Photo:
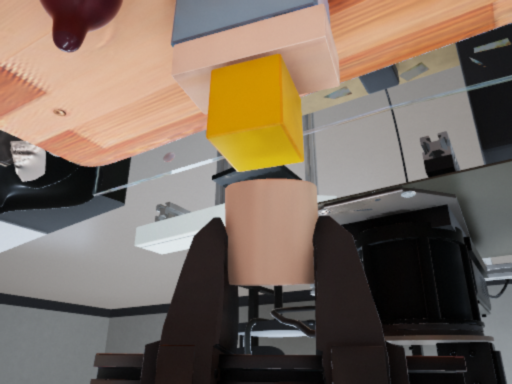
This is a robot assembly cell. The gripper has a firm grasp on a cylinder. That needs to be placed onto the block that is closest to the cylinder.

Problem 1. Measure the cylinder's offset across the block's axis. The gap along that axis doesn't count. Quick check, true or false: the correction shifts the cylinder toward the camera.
False
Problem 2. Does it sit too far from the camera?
No.
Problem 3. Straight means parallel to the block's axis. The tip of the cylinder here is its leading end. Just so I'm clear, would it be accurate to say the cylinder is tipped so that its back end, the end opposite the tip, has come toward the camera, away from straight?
No
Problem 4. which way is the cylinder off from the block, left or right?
right
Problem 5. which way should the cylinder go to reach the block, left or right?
left
